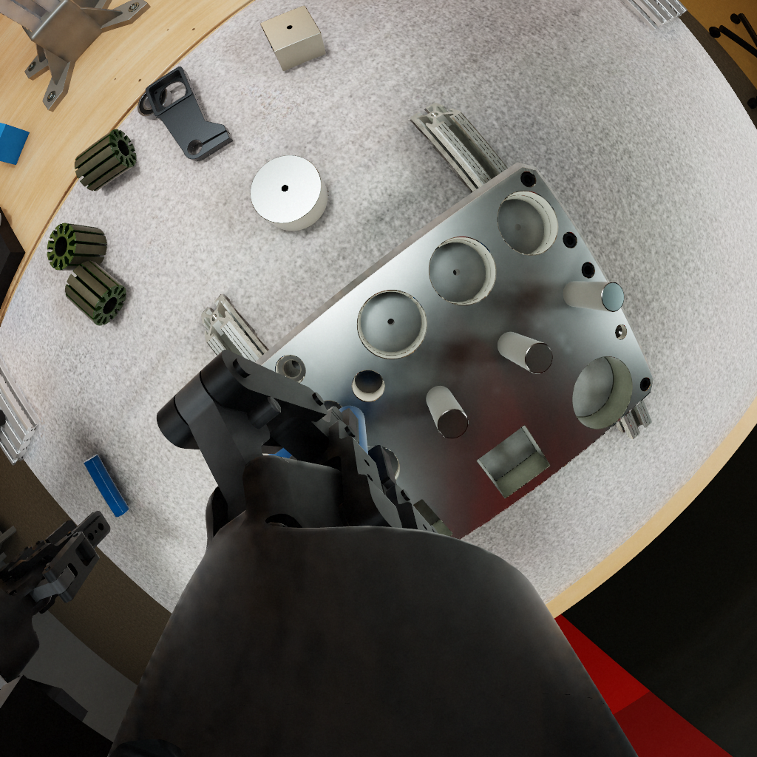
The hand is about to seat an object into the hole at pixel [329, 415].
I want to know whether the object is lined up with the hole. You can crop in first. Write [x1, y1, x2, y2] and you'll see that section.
[290, 360, 400, 470]
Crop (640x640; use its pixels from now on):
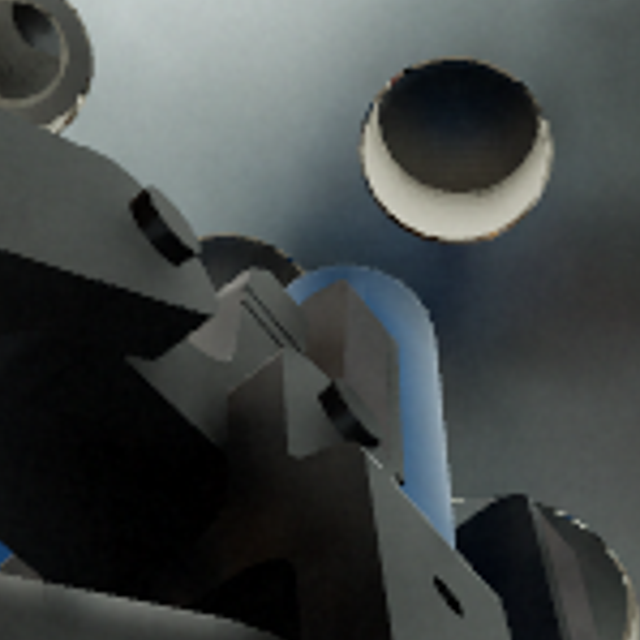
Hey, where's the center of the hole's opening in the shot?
(229, 323)
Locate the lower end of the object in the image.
(346, 347)
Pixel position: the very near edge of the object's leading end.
(372, 265)
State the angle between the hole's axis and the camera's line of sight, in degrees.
20
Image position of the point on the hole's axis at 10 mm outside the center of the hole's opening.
(216, 355)
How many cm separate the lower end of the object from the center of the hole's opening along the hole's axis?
0.1 cm
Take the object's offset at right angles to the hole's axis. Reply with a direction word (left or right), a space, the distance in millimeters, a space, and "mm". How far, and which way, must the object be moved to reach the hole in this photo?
left 12 mm
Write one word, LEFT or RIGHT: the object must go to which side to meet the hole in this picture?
LEFT
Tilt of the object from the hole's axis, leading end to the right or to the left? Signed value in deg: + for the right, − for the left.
-3
